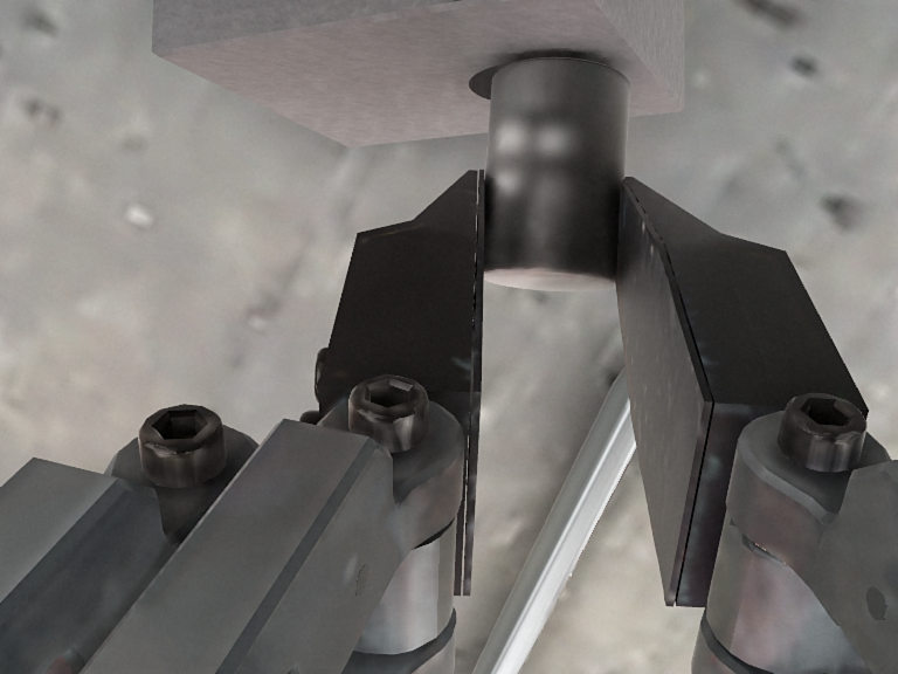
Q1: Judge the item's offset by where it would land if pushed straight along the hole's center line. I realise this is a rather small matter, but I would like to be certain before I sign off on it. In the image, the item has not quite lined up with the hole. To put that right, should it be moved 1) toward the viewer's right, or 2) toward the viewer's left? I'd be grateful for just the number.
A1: 2
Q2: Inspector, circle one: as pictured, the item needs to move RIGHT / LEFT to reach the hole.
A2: Left
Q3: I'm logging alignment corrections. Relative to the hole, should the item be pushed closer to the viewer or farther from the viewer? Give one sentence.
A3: It should be pushed farther from the viewer.
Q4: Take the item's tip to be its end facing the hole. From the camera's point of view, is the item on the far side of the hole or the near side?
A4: The near side
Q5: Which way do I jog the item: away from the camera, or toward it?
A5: away
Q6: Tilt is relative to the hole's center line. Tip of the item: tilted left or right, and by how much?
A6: Right by 4°
